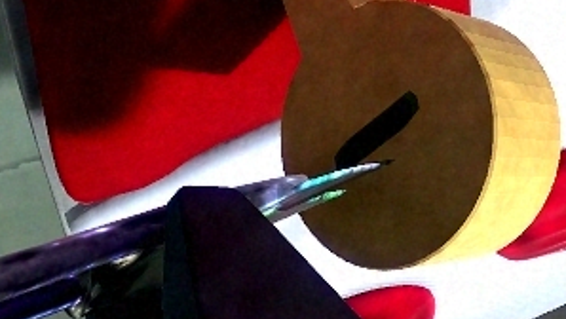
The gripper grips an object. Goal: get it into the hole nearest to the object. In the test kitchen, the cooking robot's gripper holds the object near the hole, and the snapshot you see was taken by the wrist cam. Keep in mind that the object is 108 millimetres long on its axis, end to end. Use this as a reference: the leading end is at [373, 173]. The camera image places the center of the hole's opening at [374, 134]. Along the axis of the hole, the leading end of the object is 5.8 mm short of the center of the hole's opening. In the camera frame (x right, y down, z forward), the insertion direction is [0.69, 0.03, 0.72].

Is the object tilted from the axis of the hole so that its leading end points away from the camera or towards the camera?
Away

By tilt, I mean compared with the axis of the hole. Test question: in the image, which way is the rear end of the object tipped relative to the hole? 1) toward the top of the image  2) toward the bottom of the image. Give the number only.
2

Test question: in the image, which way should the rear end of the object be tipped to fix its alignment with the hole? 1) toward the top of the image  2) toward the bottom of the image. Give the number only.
1

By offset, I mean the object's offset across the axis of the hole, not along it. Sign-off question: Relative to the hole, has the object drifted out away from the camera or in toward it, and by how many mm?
In toward the camera, 4.5 mm
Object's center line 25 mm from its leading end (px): [295, 200]
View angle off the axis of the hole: 38.3°
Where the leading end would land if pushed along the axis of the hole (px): [390, 174]
